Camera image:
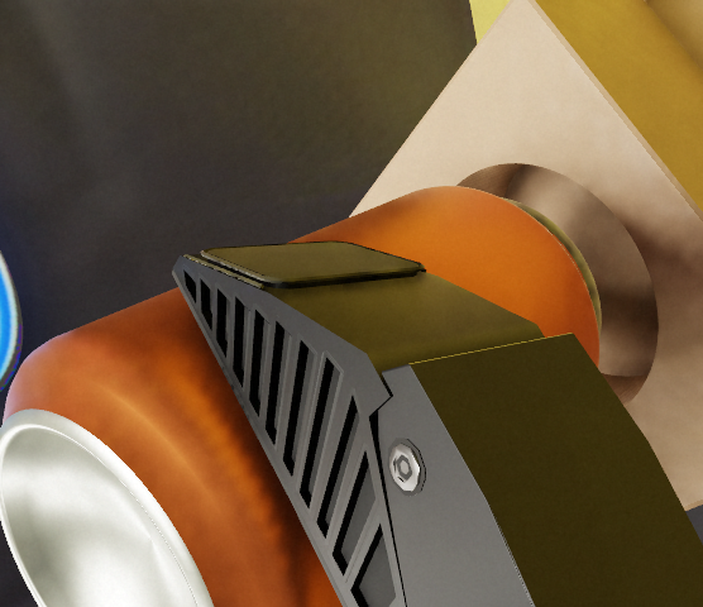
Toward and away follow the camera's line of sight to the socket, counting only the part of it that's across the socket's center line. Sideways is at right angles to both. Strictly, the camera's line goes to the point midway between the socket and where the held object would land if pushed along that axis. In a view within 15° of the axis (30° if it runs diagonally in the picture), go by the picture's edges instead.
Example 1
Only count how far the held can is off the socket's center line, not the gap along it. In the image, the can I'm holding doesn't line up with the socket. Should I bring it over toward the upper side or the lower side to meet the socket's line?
lower
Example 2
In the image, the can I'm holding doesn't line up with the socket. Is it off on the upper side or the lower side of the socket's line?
upper
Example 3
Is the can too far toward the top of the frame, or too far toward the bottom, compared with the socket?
Too far toward the top
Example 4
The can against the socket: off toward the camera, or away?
away
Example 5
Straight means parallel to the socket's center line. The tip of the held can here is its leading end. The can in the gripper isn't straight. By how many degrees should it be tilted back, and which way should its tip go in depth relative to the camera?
7.7°, tip toward the camera
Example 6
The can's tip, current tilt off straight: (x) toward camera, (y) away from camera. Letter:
y
